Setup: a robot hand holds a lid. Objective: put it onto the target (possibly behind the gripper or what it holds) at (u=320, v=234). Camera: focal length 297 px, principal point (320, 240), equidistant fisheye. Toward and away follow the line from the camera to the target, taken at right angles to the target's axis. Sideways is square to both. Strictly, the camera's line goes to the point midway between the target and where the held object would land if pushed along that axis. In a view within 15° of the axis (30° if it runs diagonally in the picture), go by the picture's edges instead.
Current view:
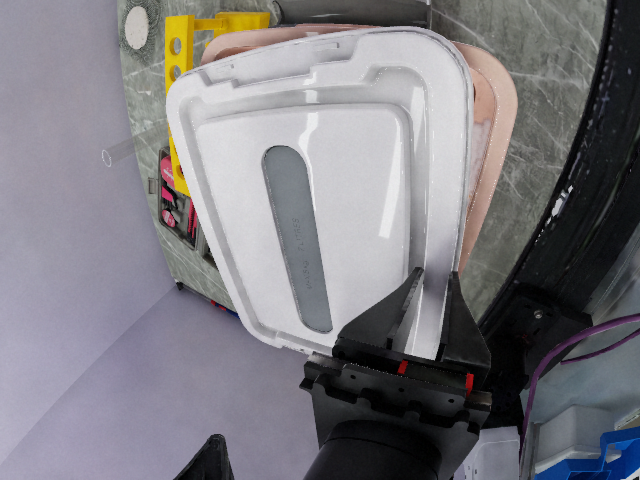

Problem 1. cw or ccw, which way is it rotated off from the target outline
ccw

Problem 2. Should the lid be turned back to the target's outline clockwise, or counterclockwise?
clockwise

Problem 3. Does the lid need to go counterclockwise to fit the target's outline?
No

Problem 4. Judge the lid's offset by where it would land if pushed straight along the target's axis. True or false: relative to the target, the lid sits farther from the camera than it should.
True

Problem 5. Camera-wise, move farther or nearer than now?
Nearer

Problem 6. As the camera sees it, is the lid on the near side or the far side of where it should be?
the far side
